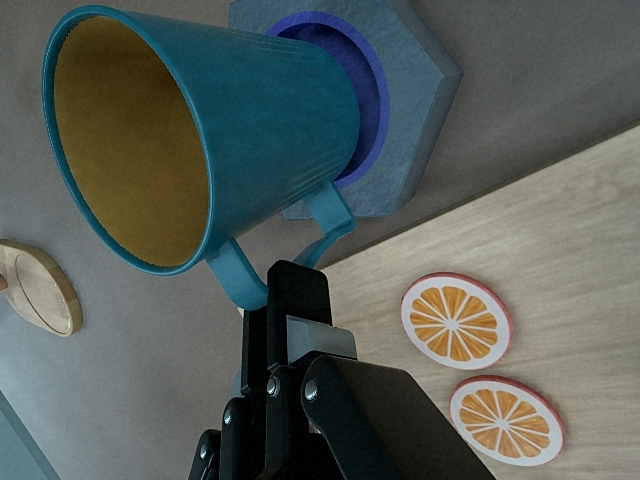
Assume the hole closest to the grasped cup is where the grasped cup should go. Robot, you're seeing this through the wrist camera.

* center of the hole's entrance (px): (309,109)
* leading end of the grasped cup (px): (299,118)
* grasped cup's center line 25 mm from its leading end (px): (267,125)
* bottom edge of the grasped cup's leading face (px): (314,185)
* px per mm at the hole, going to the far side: 1.7
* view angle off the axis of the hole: 34 deg
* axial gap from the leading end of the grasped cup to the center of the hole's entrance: 3 mm

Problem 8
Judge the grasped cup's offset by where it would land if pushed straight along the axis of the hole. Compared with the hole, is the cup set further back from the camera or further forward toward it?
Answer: Further back

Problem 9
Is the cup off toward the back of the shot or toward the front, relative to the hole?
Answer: Toward the back

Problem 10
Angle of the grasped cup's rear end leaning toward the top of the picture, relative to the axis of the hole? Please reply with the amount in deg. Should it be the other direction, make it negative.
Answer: 1
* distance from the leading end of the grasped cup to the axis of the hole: 6 mm
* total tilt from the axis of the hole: 1 deg
